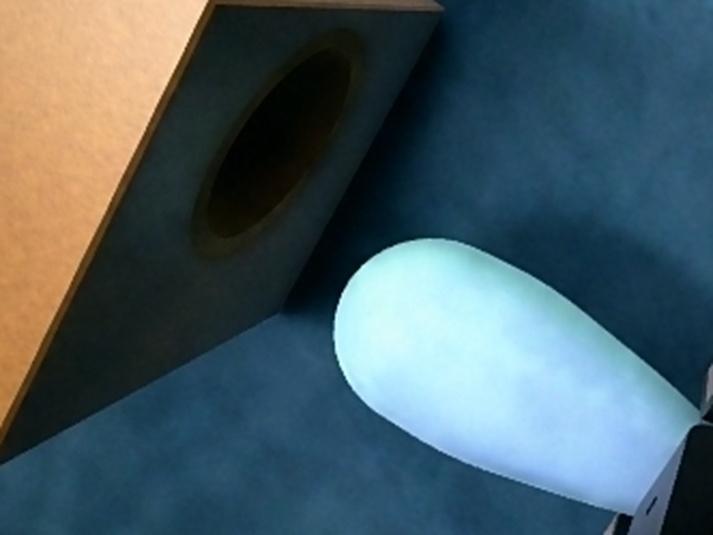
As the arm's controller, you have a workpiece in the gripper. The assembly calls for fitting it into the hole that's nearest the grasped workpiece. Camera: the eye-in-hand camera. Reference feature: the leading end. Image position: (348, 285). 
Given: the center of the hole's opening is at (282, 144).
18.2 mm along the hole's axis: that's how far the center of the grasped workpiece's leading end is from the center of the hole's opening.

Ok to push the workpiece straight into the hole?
No. Swing the workpiece's rear end 4° down in the image and 7° closer to the camera, pivoting on its leading end. Shift the workpiece 13 mm up in the image and 10 mm closer to the camera. Then push it straight in.
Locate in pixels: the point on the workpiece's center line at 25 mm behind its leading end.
(485, 361)
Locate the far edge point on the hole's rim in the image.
(309, 166)
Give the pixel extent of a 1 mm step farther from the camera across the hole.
2.2
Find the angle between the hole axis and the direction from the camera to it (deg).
71
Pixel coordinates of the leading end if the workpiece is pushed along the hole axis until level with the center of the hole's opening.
(252, 224)
